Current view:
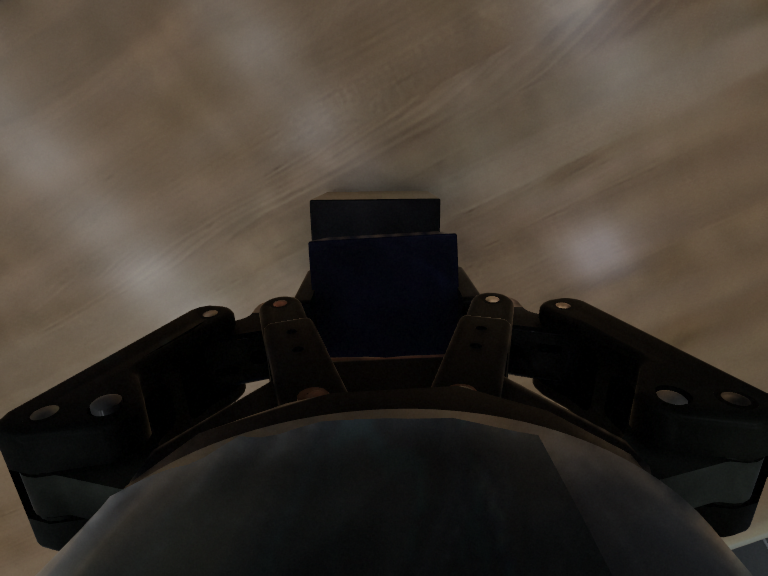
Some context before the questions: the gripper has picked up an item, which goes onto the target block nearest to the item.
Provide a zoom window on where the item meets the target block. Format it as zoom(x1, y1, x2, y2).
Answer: zoom(250, 190, 500, 440)
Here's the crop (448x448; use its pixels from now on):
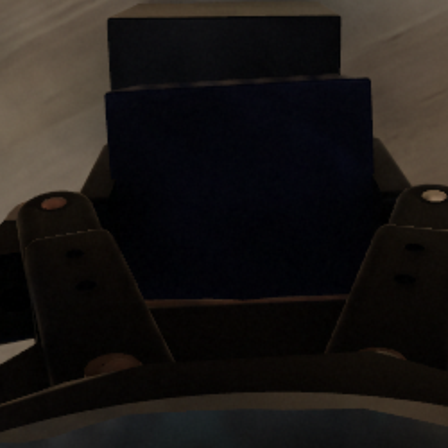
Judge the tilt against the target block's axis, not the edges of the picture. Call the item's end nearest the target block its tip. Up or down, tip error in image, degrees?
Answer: Down 8°
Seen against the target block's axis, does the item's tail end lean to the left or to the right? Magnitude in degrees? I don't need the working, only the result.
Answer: 0 deg
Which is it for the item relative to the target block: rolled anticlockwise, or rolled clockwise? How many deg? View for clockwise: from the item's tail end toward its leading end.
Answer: 3 deg anticlockwise
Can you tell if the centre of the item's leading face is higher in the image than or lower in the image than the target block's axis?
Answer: Lower
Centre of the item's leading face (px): (243, 176)
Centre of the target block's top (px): (225, 131)
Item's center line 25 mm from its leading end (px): (243, 194)
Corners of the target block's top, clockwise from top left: (104, 17), (342, 14), (337, 236), (118, 238)
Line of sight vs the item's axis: 9 deg
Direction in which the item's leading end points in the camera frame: [0.00, -0.15, 0.99]
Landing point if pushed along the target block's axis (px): (243, 148)
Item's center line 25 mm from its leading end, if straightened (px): (242, 208)
